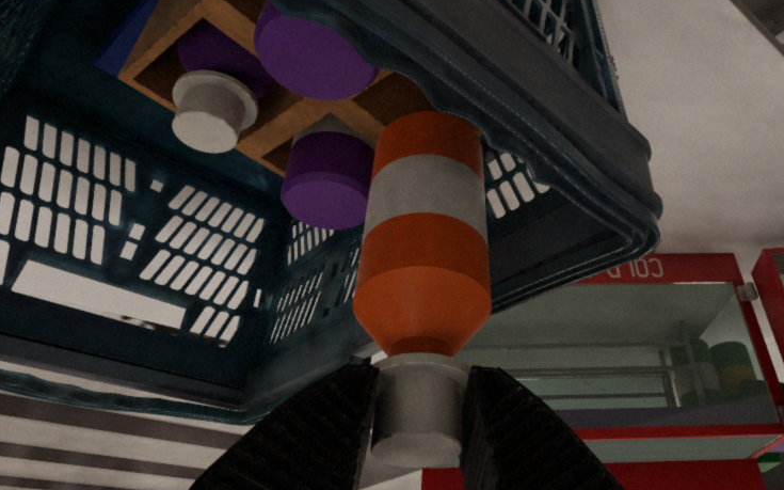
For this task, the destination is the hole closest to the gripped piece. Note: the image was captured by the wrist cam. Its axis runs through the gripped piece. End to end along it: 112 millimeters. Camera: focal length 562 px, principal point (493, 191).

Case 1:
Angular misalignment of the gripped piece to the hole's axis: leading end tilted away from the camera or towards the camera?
Away
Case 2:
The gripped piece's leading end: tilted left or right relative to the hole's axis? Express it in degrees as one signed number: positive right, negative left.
0
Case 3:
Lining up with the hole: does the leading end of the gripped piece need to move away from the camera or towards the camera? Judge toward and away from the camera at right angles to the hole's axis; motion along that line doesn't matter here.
Away
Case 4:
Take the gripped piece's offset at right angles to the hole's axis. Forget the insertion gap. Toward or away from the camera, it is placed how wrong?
Too much toward the camera
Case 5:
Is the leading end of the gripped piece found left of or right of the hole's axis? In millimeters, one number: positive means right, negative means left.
0.3
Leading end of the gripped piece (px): (429, 149)
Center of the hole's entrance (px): (431, 106)
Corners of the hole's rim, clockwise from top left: (350, 98), (438, 41), (508, 114), (425, 158)
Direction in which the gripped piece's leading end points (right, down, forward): [-0.05, -0.70, 0.71]
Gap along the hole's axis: 27.4 mm
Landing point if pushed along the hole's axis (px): (432, 100)
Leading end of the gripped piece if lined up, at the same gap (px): (428, 155)
